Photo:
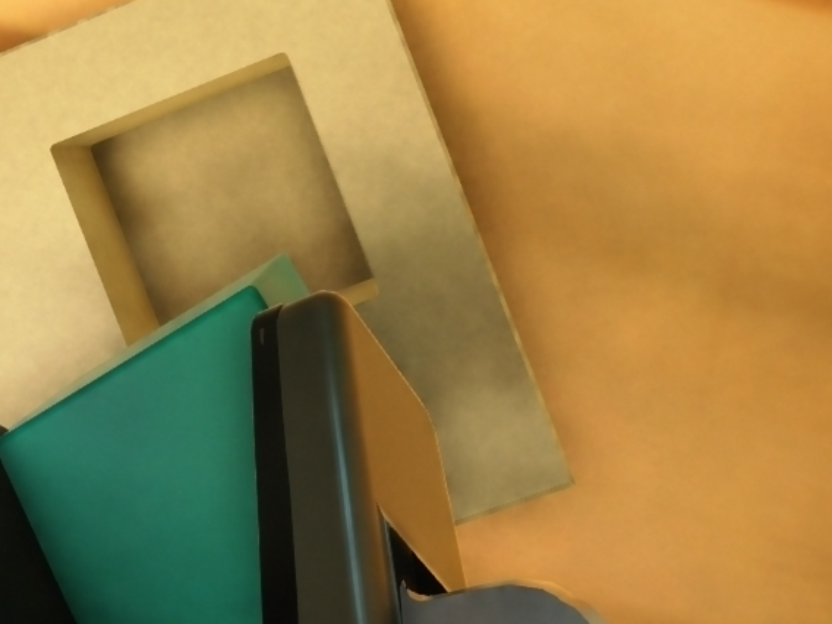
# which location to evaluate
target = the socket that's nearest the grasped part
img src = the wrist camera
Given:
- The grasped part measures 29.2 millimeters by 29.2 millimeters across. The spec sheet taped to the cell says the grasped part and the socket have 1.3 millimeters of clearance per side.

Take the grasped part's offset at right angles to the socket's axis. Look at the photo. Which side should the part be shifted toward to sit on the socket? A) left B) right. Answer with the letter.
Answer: A
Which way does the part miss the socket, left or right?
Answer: right
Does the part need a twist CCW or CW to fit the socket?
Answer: It needs an 11° twist CW.
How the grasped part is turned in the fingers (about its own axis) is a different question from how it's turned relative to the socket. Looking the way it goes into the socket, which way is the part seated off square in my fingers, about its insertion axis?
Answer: Counterclockwise
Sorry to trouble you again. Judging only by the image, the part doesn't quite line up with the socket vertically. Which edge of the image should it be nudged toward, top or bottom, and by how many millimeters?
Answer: Top, 22.9 mm
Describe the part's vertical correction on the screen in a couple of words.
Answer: Move it up
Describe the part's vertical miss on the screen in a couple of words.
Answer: Too far down
